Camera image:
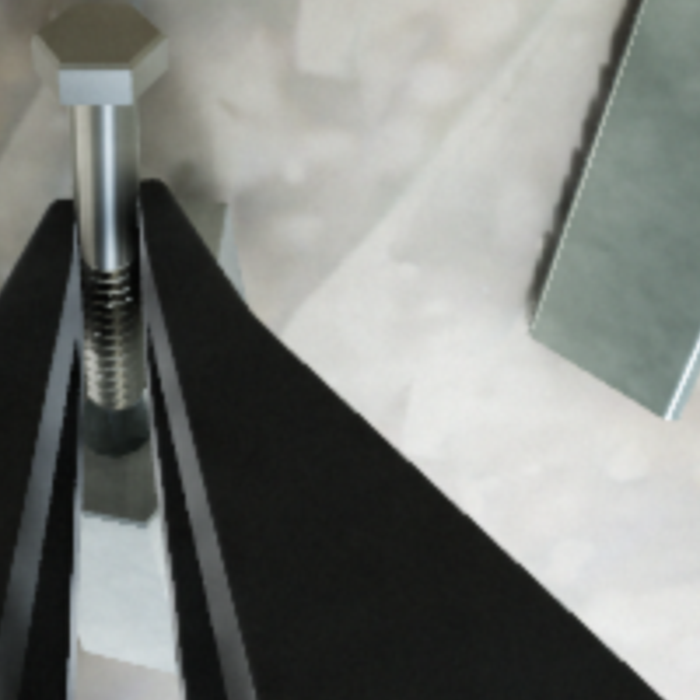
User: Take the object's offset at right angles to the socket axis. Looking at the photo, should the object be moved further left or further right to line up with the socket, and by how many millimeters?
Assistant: Further left, 0.7 mm

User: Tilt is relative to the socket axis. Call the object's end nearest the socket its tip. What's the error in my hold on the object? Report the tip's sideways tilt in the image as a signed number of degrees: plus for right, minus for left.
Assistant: -9°

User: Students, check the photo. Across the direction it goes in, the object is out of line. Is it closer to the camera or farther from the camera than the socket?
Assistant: Farther

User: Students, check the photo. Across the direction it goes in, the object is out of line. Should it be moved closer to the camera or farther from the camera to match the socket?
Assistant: Closer

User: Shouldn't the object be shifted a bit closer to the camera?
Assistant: Yes

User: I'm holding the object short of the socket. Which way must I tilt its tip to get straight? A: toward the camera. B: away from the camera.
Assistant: A
